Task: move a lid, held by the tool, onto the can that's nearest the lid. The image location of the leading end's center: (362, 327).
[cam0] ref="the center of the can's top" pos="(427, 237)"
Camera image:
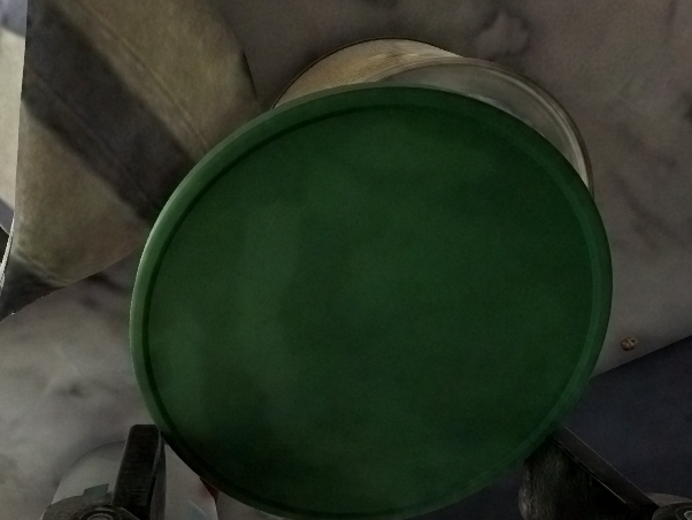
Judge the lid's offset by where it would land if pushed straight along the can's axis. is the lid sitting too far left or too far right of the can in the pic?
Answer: too far left
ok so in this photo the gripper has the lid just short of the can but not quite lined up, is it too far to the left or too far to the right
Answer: too far to the left
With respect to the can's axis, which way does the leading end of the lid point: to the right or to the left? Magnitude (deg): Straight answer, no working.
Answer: 0°
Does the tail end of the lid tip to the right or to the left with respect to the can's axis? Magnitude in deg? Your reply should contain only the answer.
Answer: 0°
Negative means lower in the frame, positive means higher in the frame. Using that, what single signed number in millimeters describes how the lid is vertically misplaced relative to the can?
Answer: -0.8 mm
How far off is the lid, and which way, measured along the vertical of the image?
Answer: 0.8 mm toward the bottom
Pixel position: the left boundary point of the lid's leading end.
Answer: (132, 329)
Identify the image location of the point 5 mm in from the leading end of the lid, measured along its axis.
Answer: (367, 338)
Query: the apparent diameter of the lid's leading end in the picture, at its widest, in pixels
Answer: 474 px
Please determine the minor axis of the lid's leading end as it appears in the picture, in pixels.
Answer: 413 px
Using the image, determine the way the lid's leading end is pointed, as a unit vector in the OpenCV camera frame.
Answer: [-0.02, -0.49, 0.87]
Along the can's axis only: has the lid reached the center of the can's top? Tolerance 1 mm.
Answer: no
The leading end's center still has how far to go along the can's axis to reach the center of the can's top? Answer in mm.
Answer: 50.4 mm
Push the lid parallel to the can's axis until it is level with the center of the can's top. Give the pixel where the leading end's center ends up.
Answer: (324, 241)
